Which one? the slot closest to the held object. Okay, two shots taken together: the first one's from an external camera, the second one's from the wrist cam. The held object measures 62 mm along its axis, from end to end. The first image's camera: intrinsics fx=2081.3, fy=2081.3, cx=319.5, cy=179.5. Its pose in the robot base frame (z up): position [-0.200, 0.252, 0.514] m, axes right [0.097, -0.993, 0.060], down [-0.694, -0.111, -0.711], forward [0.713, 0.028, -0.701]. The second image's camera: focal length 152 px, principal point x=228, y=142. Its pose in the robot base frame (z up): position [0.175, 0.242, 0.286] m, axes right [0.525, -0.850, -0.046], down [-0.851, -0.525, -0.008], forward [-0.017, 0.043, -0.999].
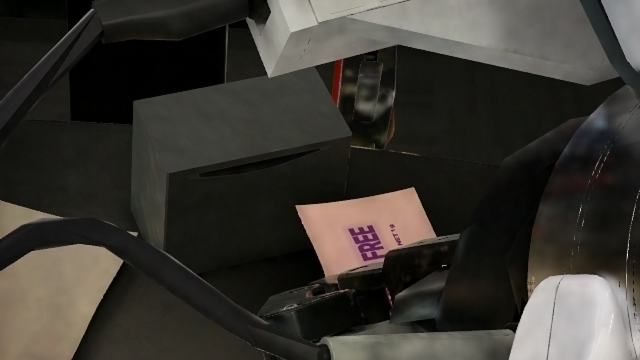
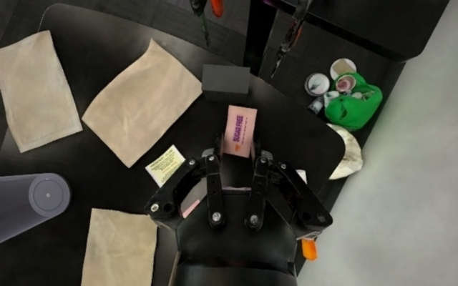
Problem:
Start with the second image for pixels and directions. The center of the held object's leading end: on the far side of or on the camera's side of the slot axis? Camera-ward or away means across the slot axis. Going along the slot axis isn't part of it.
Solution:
far side

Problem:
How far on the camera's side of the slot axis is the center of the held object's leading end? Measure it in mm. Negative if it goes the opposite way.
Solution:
-6.3

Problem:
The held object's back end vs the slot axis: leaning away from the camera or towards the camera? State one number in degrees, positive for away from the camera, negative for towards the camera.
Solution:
+1

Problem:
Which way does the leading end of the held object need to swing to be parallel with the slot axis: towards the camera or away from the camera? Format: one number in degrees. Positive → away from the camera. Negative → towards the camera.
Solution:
+1

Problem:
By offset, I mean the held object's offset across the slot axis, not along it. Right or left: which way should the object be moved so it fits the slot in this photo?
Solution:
left

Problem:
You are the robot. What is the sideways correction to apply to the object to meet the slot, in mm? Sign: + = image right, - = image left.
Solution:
-24.4 mm

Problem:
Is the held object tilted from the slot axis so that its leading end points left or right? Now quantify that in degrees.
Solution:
right, 4°

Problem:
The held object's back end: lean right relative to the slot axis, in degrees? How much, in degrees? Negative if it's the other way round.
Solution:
-4
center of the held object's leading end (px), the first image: x=354, y=197
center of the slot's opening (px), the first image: x=259, y=165
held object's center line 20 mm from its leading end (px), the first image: x=376, y=248
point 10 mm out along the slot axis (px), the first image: x=271, y=189
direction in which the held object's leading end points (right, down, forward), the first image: [-0.29, -0.69, 0.66]
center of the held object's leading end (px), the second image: x=243, y=107
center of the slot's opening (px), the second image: x=224, y=93
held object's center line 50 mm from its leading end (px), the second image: x=236, y=146
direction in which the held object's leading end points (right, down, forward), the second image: [0.16, -0.99, -0.02]
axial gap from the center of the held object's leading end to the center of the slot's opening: 13.6 mm
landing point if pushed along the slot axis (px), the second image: x=244, y=96
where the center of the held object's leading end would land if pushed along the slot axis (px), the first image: x=337, y=165

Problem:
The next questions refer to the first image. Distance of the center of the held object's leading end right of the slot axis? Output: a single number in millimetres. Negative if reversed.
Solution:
+19.5

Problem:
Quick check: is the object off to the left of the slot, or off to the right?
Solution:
It's off to the right.

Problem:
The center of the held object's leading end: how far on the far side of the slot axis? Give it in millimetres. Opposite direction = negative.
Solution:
+15.9

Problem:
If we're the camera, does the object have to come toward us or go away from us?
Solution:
toward us
